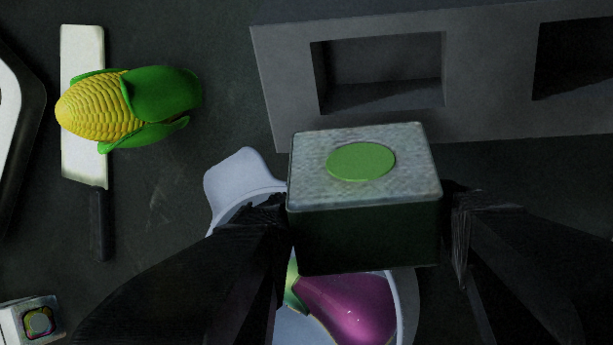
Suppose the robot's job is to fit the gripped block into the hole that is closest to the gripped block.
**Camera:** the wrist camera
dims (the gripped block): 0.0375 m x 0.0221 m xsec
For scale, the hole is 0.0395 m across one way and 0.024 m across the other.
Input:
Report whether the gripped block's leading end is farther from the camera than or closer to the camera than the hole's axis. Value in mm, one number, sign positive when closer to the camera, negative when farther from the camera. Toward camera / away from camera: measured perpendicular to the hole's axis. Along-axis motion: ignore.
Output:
-18.8
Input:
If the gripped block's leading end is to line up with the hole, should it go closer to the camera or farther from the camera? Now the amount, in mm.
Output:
18.8 mm closer
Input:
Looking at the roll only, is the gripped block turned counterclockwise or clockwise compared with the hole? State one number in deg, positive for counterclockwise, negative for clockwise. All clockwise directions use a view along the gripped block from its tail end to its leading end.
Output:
-2
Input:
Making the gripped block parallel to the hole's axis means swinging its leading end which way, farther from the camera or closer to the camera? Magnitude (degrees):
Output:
0°
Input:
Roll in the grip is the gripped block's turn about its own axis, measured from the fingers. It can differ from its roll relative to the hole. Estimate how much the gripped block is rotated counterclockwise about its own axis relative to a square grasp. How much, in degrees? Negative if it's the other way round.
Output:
3
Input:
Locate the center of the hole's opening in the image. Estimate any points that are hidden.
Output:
(379, 75)
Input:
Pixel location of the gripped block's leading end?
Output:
(359, 157)
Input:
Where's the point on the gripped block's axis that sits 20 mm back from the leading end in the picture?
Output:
(363, 196)
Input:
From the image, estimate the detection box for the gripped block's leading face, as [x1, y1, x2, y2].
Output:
[292, 119, 421, 192]
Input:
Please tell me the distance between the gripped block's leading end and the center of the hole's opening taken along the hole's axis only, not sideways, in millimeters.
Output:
16.8
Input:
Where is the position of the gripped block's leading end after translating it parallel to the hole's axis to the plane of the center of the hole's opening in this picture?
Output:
(361, 130)
